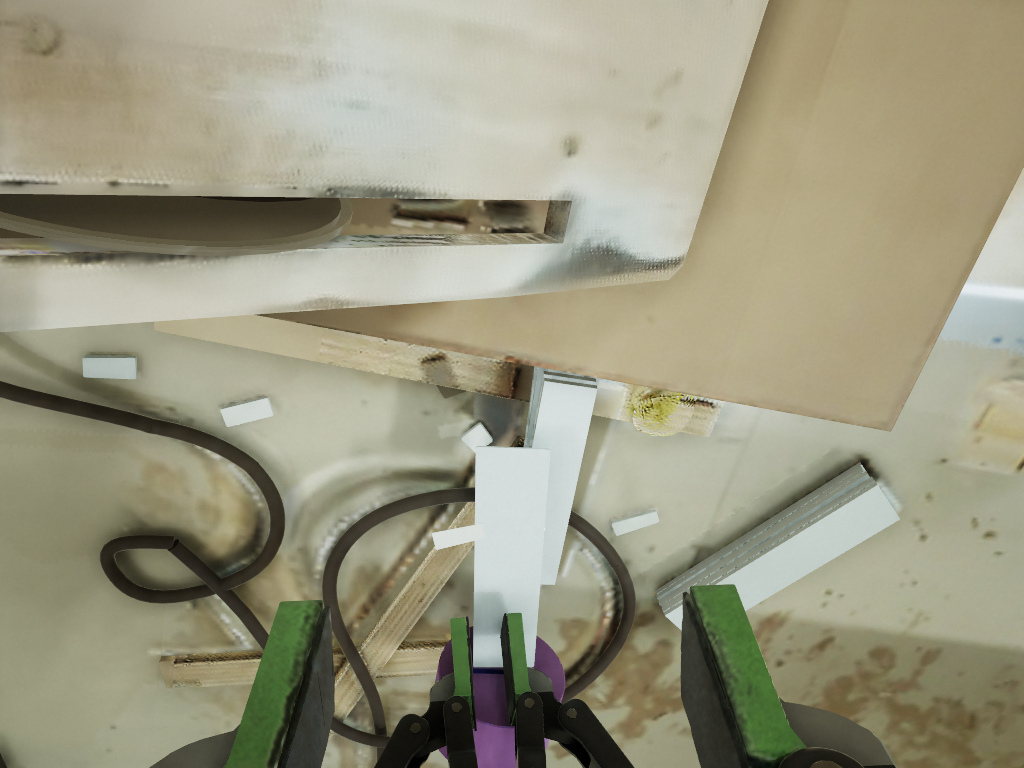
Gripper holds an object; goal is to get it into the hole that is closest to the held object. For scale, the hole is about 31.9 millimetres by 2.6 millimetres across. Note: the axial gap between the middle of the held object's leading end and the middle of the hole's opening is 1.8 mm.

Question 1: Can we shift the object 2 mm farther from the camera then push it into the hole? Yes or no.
No. That move goes the wrong way. Tilt the object's rear end 10° right and 9° closer to the camera, pivoting on its leading end. Turn it 3° counterclockwise, as seen from its rear end. Shift the object 2 mm closer to the camera. Then slide it straight in.
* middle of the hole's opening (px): x=502, y=671
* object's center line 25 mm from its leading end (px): x=504, y=626
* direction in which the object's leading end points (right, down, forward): [-0.02, 0.92, 0.39]
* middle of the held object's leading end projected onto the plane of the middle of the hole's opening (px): x=502, y=669
